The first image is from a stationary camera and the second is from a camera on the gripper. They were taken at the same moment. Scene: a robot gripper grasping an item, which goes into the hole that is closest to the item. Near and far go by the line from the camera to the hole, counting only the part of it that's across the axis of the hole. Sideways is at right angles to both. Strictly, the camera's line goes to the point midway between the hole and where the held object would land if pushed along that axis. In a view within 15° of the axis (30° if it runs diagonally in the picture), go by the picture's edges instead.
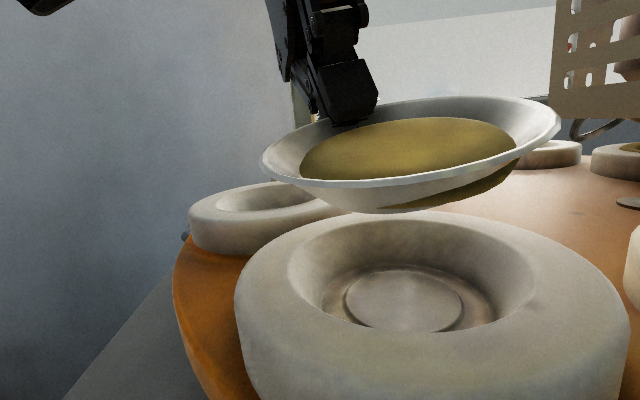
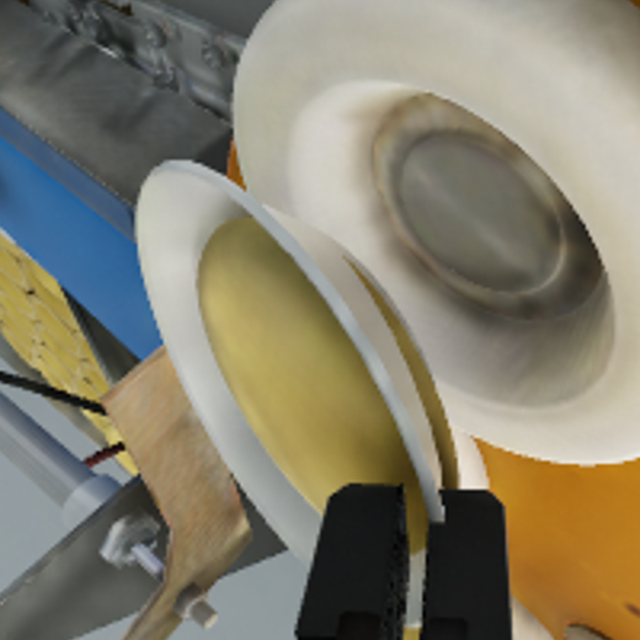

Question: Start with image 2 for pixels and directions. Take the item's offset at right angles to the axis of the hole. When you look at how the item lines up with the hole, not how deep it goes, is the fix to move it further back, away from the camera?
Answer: Yes
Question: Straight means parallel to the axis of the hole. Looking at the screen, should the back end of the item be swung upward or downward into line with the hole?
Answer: downward
